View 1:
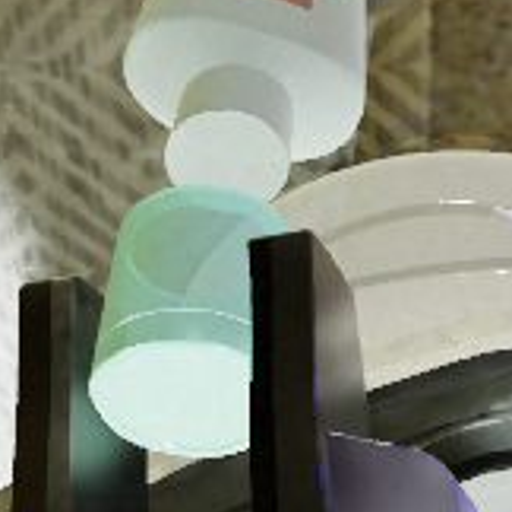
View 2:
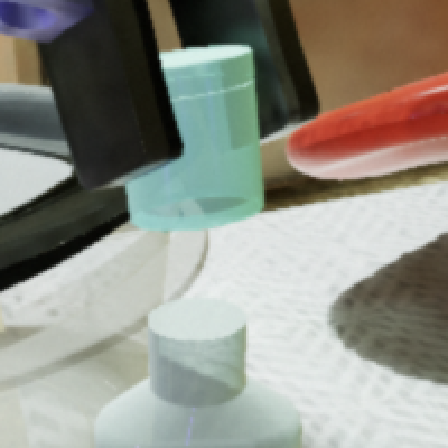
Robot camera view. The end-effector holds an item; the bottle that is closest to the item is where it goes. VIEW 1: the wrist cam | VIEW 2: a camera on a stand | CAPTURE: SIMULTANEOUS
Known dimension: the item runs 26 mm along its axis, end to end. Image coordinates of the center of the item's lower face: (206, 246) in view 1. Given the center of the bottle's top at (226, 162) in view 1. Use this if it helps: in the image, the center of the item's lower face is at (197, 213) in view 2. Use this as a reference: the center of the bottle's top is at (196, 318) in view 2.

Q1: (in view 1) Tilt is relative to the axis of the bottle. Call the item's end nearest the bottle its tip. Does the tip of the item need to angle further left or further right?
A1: Further right
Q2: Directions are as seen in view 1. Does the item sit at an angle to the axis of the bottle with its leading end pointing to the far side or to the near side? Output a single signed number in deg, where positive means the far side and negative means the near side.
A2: -7
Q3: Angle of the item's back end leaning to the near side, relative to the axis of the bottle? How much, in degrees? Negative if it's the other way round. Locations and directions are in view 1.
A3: -7
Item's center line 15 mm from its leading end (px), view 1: (196, 334)
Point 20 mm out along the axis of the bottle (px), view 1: (209, 249)
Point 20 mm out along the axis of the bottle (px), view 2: (194, 210)
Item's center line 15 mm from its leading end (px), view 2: (187, 123)
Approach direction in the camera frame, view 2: [0.05, 0.87, 0.49]
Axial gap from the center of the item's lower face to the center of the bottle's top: 19.4 mm
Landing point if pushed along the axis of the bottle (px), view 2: (199, 318)
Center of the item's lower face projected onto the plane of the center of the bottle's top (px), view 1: (223, 161)
